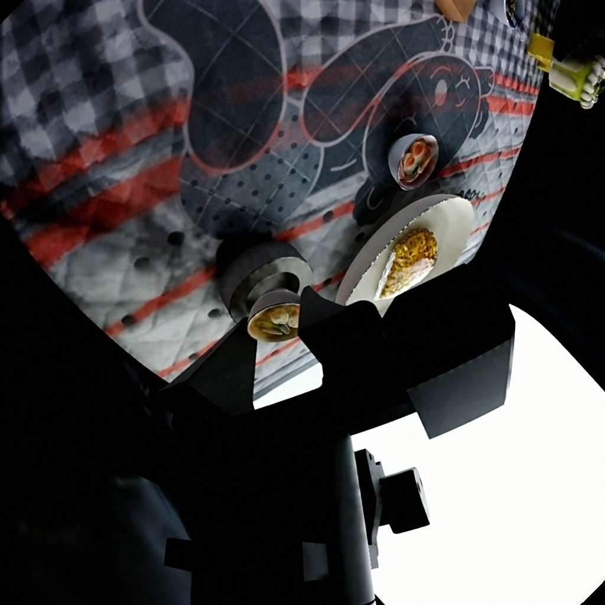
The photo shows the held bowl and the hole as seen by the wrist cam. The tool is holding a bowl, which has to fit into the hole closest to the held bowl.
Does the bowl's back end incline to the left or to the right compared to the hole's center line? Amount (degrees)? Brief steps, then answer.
Leading end at (275,298)
20 mm back along its center line: (281,324)
If it were straight, that would be at (291,321)
The difference has a component of 10.1 px to the left
At about 1.66 px/mm, that's 10.1 / 1.66 = 6.1 mm
Its back end leans asin(6.1 / 20) = 18° that way, so its leading end points to the right
=> left, 18 deg
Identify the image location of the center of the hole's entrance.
(273,295)
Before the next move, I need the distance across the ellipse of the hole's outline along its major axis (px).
61 px
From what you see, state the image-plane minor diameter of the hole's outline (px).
35 px
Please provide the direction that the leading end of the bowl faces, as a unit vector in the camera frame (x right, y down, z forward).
[-0.22, -0.79, 0.58]
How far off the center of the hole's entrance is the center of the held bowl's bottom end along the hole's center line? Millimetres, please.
4.6 mm
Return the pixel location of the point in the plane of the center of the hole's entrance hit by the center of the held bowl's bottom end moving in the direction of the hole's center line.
(272,293)
